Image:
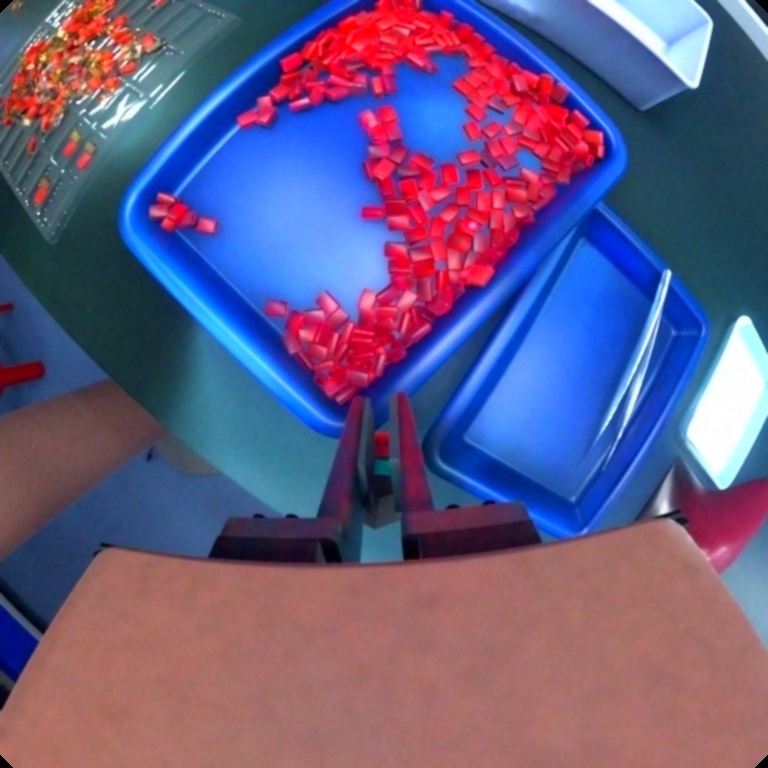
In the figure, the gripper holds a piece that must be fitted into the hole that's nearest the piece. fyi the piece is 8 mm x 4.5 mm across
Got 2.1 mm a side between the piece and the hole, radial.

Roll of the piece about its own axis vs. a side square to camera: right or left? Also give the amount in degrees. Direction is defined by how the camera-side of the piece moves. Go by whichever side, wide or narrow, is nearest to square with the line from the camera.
right, 9°

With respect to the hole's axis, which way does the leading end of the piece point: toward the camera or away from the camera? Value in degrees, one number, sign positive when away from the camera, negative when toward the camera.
16

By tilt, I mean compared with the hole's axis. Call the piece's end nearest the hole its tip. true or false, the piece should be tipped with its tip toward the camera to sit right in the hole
true

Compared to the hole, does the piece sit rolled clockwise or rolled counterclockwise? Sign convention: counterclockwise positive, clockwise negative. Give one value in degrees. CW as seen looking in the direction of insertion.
3
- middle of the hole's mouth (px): [379, 467]
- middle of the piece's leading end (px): [382, 452]
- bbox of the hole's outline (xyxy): [365, 460, 393, 474]
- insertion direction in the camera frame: [-0.11, 0.88, 0.47]
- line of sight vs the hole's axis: 49°
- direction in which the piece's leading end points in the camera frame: [-0.10, 0.71, 0.70]
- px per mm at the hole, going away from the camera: 1.5
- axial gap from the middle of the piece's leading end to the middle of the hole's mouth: 8 mm
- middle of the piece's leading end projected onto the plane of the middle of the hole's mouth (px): [380, 466]
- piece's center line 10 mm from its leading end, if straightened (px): [385, 433]
